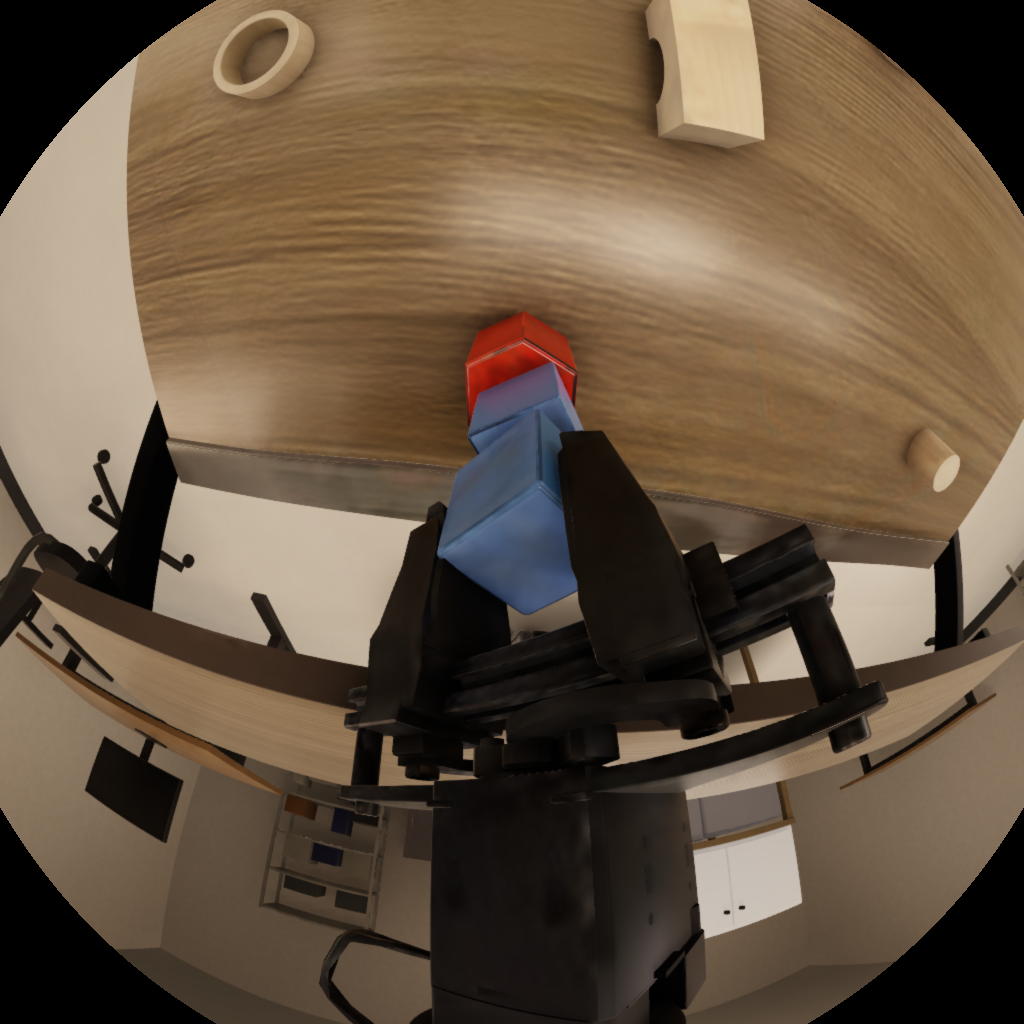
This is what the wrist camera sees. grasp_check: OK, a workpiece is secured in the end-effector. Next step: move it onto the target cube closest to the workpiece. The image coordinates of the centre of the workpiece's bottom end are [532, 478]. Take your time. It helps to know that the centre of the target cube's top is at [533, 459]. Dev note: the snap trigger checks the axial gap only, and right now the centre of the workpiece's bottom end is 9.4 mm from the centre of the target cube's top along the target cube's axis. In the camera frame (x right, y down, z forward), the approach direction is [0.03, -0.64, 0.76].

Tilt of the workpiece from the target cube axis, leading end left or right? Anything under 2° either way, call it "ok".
ok
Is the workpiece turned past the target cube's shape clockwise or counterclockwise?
counterclockwise
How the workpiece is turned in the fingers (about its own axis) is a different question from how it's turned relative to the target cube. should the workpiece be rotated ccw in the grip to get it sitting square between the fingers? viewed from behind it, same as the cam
no
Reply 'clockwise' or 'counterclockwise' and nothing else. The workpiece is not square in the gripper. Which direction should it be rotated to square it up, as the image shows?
clockwise
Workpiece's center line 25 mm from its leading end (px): [531, 547]
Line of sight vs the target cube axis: 33°
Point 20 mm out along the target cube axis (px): [534, 503]
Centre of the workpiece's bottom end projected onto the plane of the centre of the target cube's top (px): [532, 459]
